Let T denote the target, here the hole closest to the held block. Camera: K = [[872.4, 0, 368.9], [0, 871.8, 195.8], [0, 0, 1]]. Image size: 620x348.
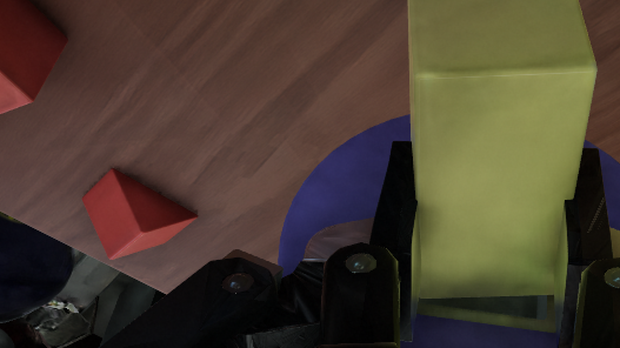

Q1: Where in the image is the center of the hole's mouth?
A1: (480, 252)
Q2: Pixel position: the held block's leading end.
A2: (480, 243)
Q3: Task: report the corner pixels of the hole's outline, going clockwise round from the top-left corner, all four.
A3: (421, 190), (548, 206), (546, 320), (406, 302)
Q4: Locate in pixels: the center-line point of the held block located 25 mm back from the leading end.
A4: (486, 162)
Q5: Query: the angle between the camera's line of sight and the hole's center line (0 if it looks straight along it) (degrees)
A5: 35
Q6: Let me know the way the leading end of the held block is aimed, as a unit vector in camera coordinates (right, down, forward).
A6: [0.05, 0.66, 0.75]
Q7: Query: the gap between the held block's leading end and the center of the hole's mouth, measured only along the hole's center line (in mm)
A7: 3
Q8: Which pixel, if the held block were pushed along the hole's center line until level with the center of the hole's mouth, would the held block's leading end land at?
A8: (478, 251)
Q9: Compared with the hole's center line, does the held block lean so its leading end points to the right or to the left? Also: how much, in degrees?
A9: 5° right
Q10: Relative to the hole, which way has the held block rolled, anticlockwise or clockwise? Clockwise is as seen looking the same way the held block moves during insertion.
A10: Anticlockwise
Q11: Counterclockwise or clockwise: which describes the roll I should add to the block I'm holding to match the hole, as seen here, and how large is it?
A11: Clockwise, 9°.
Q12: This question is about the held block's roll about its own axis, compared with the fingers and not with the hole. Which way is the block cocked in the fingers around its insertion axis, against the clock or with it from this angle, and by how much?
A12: Against the clock, 8°
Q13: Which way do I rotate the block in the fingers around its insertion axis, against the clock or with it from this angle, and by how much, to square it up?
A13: With the clock, 8°
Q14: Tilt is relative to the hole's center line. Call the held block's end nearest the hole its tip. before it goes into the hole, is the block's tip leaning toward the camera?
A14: yes
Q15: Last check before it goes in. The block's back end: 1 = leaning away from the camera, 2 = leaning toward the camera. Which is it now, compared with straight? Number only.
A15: 1
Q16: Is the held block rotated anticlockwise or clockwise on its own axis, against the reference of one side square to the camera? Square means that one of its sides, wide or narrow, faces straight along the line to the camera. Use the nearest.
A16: Anticlockwise
